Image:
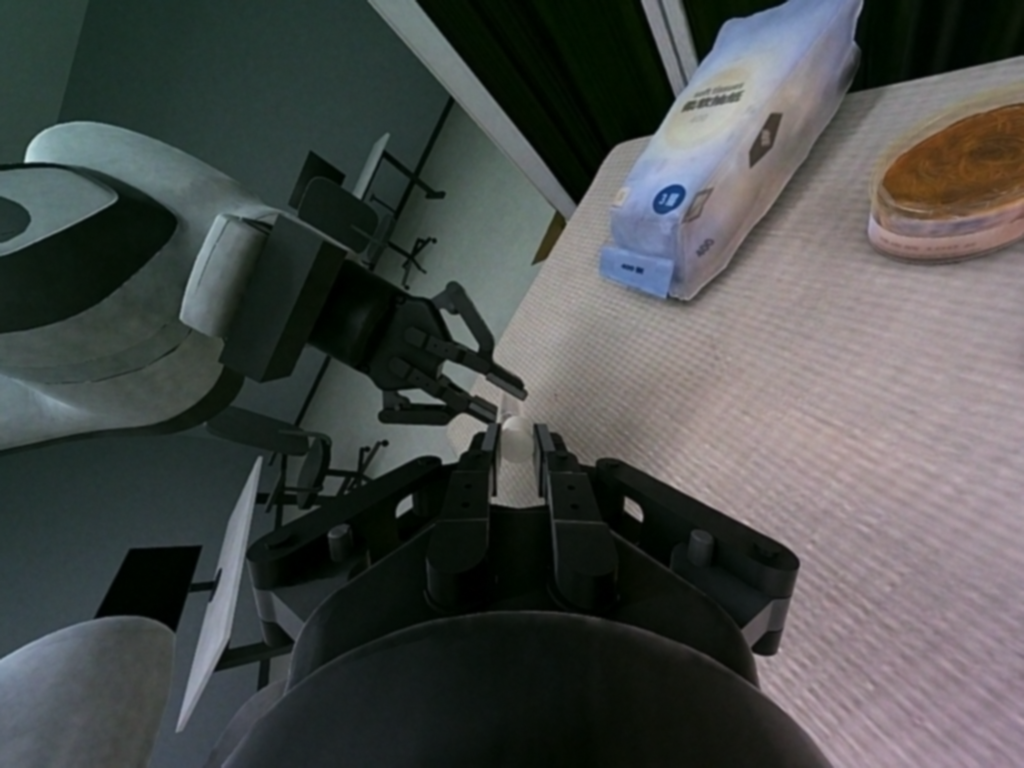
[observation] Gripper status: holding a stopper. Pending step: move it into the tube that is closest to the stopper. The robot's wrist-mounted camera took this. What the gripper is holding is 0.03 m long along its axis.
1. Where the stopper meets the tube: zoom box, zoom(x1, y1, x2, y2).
zoom(460, 380, 560, 480)
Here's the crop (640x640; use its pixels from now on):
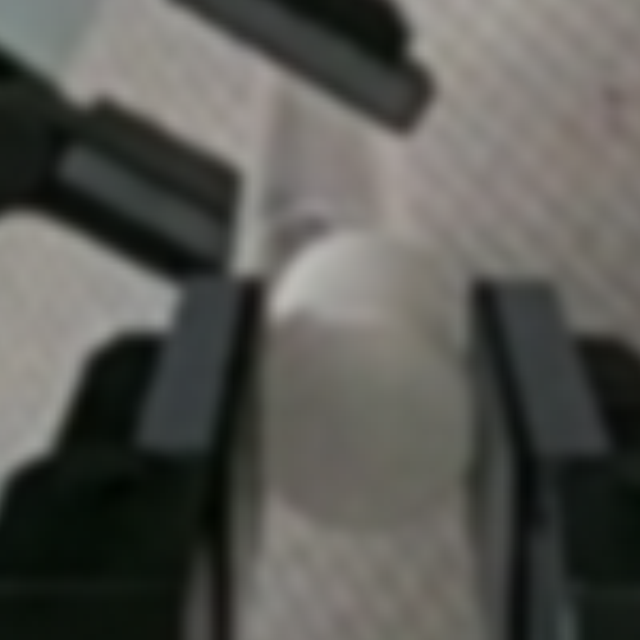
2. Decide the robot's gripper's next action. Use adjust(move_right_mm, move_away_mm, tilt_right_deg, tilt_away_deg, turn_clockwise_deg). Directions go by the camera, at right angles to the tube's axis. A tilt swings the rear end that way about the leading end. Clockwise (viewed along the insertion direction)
adjust(-3.6, 4.3, 1, 1, 0)
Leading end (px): (360,307)
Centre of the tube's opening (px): (324,294)
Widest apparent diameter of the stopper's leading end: 169 px
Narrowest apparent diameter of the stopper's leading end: 160 px
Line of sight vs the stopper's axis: 19°
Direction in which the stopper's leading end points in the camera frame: [0.01, -0.18, 0.98]
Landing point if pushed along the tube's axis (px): (356,253)
